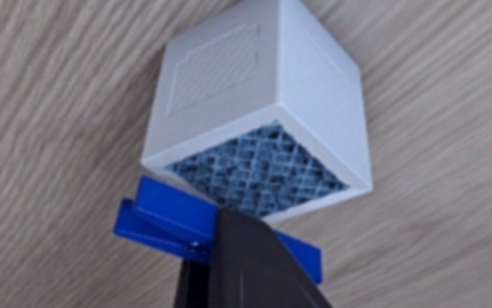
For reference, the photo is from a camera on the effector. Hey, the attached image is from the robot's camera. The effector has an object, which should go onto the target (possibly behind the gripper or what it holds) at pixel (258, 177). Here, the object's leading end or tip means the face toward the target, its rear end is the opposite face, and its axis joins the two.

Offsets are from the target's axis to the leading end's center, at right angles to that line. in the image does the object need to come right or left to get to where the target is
right
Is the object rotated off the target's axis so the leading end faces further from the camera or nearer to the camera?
Further
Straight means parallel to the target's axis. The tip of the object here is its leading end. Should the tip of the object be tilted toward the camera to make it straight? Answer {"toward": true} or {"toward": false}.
{"toward": true}
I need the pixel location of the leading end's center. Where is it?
(226, 222)
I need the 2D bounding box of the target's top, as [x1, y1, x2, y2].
[136, 101, 376, 235]
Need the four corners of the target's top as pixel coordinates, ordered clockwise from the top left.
(136, 162), (280, 101), (376, 191), (242, 235)
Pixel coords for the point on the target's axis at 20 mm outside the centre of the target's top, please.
(254, 263)
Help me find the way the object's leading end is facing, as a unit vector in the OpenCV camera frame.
[0.02, -0.61, 0.79]
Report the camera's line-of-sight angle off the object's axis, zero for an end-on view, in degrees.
57.6 deg
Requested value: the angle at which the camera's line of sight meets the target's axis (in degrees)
57.9 deg
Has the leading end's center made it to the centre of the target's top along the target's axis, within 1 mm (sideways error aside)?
No
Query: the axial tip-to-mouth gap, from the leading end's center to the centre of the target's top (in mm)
12 mm
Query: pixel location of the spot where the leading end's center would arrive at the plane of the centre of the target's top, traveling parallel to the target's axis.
(231, 175)
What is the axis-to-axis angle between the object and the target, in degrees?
4.5 deg
